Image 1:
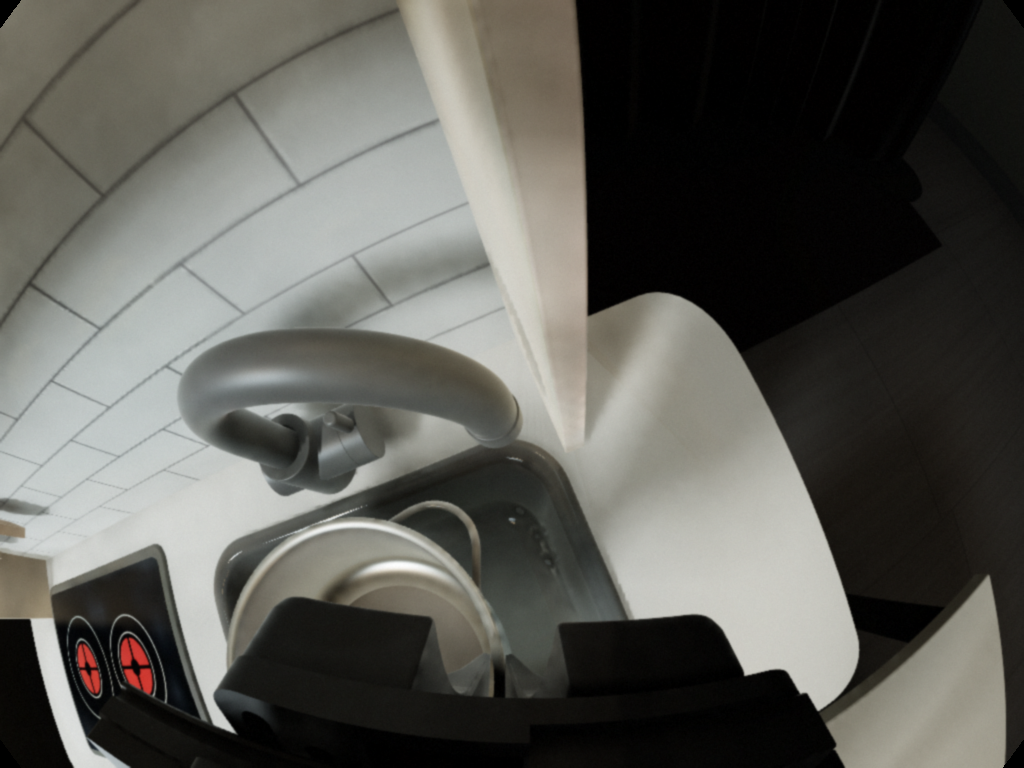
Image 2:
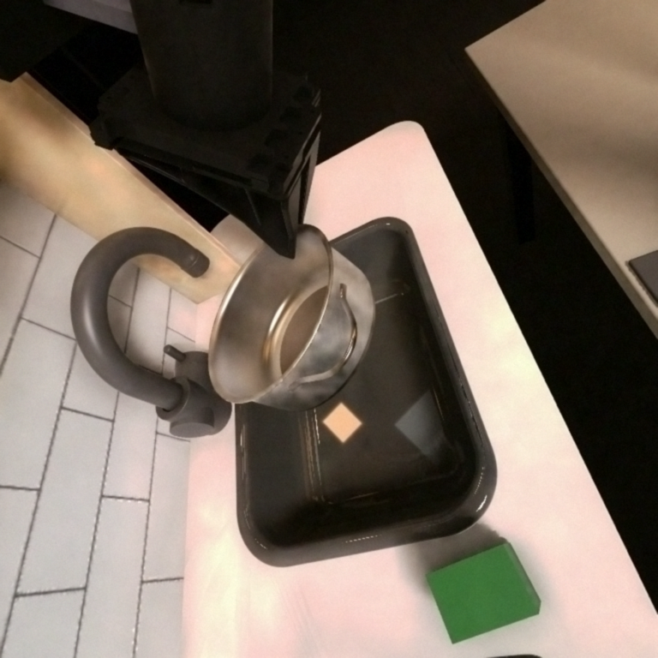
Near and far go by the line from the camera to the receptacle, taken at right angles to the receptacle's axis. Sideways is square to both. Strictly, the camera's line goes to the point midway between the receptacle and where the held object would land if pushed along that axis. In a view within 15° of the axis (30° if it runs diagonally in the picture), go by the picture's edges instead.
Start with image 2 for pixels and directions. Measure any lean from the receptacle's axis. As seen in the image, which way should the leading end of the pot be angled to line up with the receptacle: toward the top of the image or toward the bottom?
bottom
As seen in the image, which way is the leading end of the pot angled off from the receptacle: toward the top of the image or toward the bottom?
top
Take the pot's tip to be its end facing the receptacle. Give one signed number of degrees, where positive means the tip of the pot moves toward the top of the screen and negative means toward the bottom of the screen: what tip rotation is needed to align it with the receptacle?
-10.2
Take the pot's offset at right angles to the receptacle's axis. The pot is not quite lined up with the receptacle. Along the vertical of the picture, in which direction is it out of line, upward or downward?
Upward
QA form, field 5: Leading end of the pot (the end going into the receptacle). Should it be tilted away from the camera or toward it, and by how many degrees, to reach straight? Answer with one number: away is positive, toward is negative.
12.9°
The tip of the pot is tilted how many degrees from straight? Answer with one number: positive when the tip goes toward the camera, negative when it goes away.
+12.9°
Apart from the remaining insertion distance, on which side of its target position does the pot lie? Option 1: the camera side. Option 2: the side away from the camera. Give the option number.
2
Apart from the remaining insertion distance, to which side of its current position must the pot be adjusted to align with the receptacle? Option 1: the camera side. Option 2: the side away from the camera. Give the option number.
1
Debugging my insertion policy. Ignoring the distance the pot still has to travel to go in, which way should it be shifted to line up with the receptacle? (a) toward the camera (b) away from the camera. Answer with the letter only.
a
